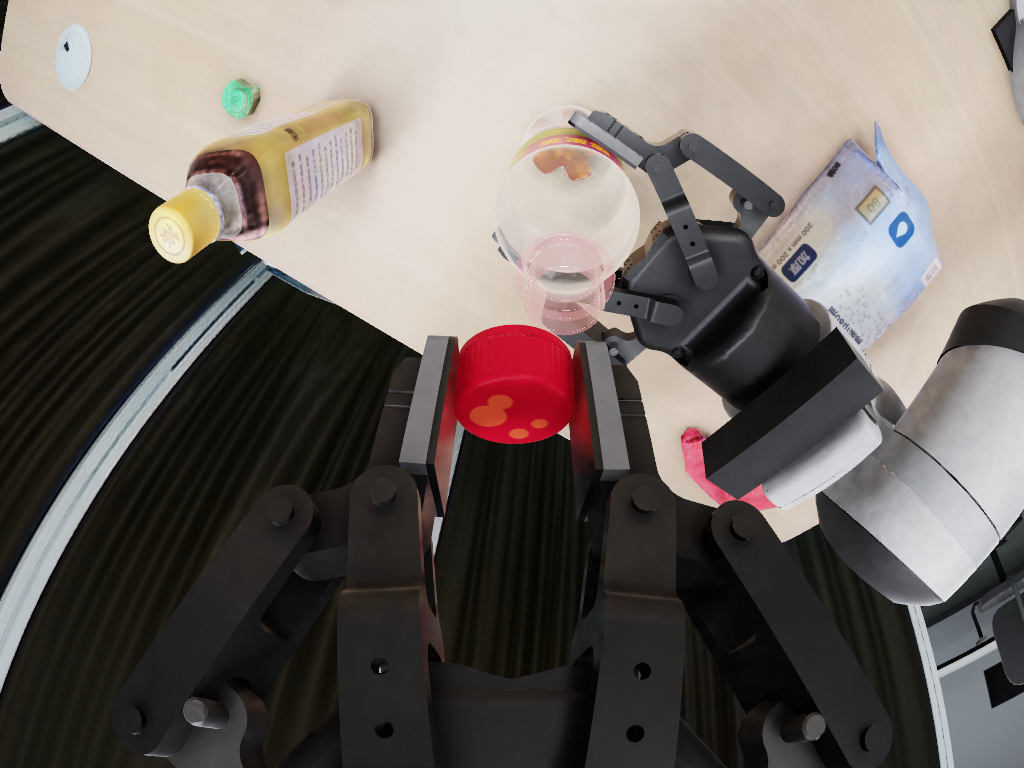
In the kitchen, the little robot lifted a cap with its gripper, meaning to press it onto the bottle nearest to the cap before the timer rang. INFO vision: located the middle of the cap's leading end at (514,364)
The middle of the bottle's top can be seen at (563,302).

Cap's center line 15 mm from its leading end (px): (514,413)
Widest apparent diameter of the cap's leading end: 115 px
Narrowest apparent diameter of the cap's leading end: 74 px
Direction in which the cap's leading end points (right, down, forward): [0.01, -0.79, 0.62]
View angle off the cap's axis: 50°
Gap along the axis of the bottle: 27.6 mm
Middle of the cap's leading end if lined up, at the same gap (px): (563,359)
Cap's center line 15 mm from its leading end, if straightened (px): (509,405)
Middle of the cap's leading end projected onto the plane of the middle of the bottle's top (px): (522,307)
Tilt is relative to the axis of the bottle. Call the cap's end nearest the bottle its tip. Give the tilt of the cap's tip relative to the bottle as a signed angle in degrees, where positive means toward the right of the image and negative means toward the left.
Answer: -5°
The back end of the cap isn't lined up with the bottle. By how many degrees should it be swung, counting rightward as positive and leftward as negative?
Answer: -5°
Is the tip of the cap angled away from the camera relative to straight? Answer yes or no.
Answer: no
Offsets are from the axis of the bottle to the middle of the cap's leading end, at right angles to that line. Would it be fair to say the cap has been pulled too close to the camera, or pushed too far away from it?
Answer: pushed
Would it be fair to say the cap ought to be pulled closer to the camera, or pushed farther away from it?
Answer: pulled
